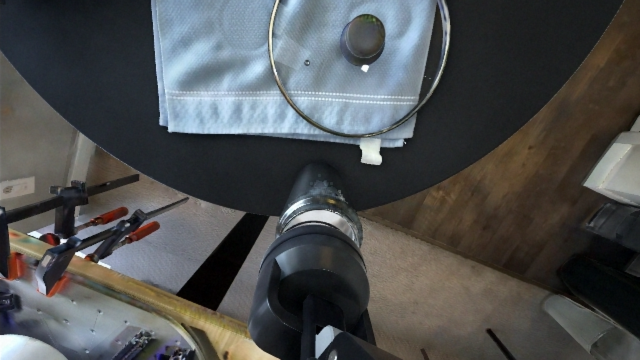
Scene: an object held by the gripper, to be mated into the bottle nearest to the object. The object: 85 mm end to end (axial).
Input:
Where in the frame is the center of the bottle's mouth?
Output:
[319, 246]
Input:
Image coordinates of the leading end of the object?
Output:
[312, 257]
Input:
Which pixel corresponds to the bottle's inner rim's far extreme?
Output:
[318, 281]
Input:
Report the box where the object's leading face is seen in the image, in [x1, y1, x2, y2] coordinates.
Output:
[272, 219, 352, 291]
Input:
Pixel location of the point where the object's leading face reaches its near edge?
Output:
[313, 219]
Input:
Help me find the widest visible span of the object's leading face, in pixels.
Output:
80 px
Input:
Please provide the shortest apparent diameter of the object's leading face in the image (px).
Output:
71 px
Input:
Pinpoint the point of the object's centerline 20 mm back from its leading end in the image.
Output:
[312, 272]
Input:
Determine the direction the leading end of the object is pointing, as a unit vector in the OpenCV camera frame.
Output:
[-0.04, -0.23, 0.97]
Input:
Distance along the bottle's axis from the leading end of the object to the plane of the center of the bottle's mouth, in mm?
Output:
12.4 mm
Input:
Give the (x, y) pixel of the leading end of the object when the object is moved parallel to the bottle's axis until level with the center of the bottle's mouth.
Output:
[313, 249]
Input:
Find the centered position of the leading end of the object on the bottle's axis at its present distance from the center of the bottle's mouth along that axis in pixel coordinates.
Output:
[319, 254]
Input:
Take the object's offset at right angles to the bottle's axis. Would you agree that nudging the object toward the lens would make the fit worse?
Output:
No
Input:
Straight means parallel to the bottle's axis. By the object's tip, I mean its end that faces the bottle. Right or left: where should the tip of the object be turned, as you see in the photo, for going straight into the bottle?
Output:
right
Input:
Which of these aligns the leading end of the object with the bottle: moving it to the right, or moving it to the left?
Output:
right
